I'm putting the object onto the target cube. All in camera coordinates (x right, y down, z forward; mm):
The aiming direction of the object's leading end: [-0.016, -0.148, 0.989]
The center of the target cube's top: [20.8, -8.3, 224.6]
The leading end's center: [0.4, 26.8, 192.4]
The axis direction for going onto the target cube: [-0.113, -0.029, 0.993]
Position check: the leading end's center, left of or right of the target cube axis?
left

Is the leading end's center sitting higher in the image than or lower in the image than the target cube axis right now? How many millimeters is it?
lower, 34 mm

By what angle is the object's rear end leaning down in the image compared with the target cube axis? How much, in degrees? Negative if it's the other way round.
6.8

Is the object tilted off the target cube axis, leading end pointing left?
no
